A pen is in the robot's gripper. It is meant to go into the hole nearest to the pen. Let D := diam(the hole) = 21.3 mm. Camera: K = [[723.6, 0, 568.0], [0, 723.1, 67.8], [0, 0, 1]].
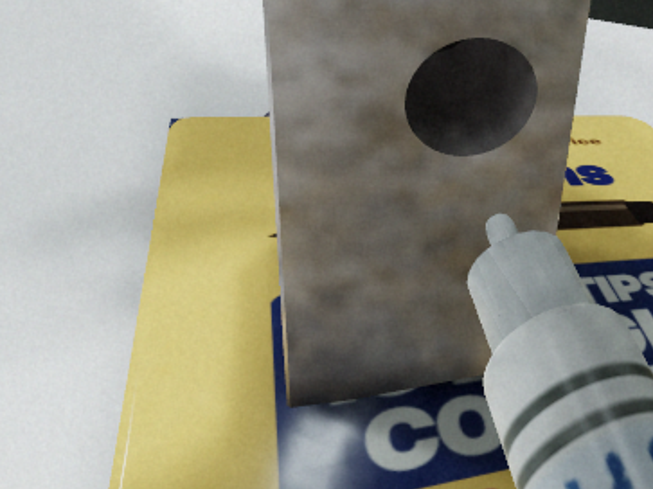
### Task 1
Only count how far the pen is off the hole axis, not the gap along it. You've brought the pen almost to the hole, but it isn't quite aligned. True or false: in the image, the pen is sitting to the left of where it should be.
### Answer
True

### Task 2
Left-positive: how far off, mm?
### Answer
3.6 mm

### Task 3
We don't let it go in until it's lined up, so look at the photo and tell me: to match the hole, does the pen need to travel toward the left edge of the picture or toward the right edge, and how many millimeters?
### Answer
Toward the right edge, 3.6 mm

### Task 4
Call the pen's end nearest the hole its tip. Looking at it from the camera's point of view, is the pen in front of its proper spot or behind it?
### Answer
front

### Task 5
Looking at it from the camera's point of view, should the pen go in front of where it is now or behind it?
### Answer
behind

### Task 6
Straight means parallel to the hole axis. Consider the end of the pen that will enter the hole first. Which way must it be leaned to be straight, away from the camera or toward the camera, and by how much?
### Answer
Away from the camera, 9°

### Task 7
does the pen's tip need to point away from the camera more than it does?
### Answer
yes
